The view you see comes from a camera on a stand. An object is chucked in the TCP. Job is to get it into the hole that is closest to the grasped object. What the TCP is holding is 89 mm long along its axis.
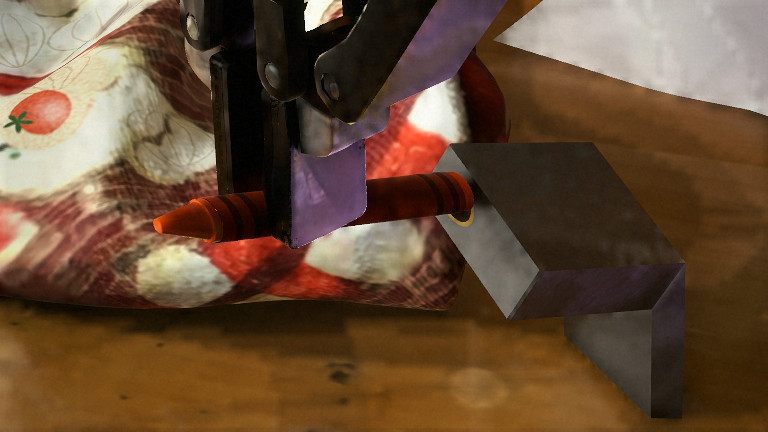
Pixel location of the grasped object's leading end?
(460, 190)
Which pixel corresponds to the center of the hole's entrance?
(455, 199)
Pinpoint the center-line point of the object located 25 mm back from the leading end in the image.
(383, 199)
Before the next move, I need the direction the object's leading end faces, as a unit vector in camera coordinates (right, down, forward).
[0.72, -0.09, 0.69]
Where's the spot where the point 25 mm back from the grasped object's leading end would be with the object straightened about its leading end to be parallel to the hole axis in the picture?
(378, 193)
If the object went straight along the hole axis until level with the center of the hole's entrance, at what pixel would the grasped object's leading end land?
(470, 190)
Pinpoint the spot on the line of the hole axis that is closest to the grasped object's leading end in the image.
(446, 200)
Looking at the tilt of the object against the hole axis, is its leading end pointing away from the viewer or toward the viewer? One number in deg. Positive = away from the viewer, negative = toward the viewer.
+3.8
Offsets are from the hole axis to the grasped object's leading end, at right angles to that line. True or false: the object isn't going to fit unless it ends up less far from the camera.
False
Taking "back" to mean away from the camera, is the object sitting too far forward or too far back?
too far forward
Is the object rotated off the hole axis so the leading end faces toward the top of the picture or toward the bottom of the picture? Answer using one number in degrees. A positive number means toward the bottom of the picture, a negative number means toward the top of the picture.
-3.4
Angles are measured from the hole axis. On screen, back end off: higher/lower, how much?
Lower, 3.4°
